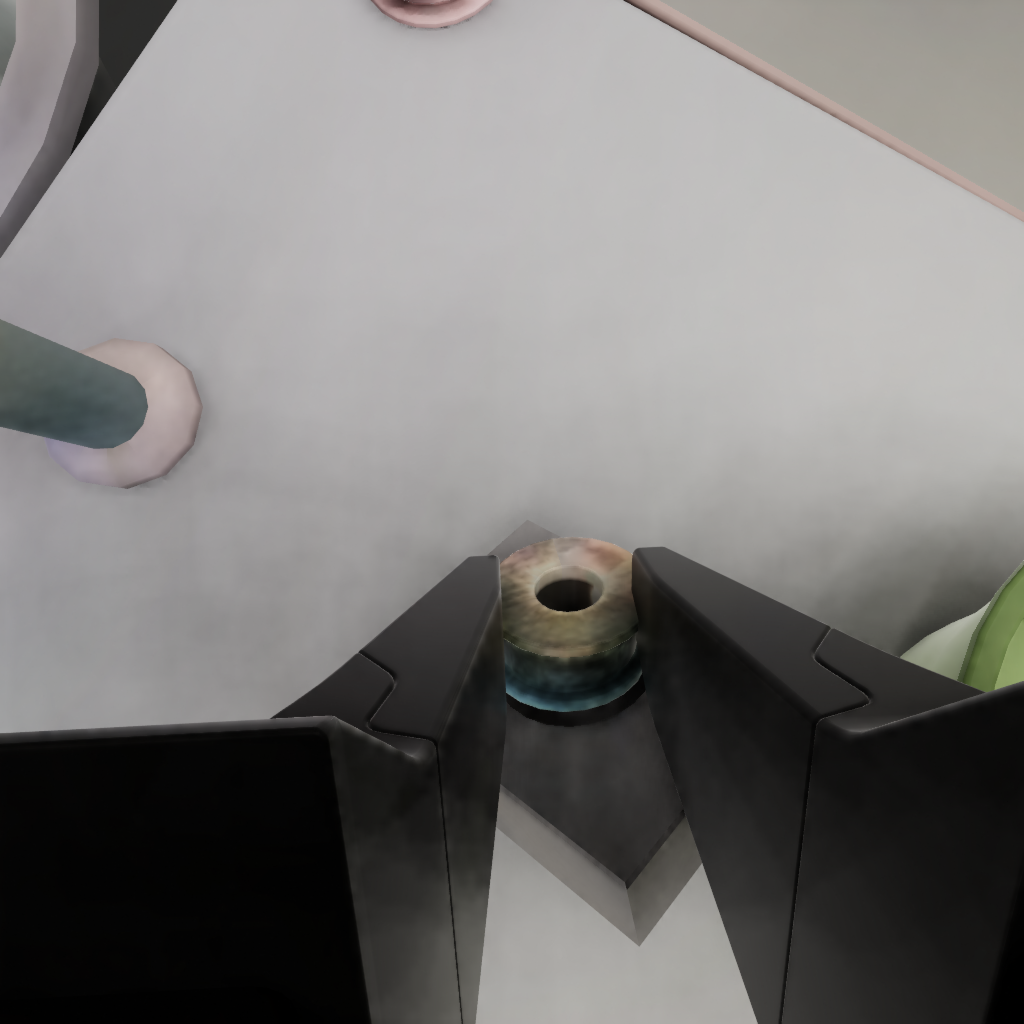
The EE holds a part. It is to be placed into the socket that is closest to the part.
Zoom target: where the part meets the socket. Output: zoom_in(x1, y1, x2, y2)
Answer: zoom_in(450, 510, 760, 820)
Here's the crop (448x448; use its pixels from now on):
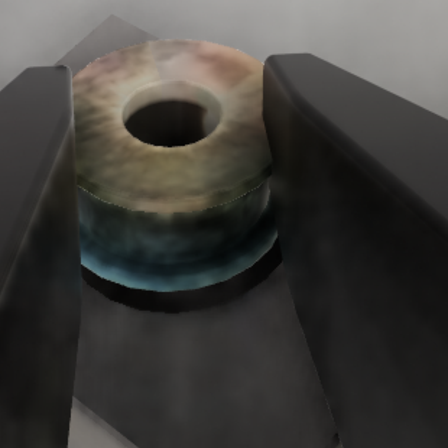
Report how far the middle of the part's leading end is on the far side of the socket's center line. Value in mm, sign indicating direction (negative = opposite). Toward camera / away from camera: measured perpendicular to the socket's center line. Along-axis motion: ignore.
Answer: -3
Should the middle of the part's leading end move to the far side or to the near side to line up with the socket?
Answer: far side
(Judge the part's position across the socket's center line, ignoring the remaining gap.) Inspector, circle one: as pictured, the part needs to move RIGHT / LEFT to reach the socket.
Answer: Right
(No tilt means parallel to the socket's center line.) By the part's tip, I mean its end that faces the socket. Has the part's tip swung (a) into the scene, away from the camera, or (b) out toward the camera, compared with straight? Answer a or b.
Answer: b
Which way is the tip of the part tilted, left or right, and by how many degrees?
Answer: Left, 6 degrees
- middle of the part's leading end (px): (169, 202)
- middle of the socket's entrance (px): (179, 209)
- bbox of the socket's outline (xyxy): [61, 119, 302, 313]
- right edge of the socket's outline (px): (298, 183)
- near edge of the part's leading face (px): (191, 292)
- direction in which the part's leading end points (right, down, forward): [0.09, 0.80, 0.59]
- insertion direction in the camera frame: [0.19, 0.73, 0.66]
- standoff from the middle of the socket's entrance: 5 mm
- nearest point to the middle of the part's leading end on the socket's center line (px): (173, 179)
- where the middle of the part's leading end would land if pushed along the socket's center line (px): (176, 232)
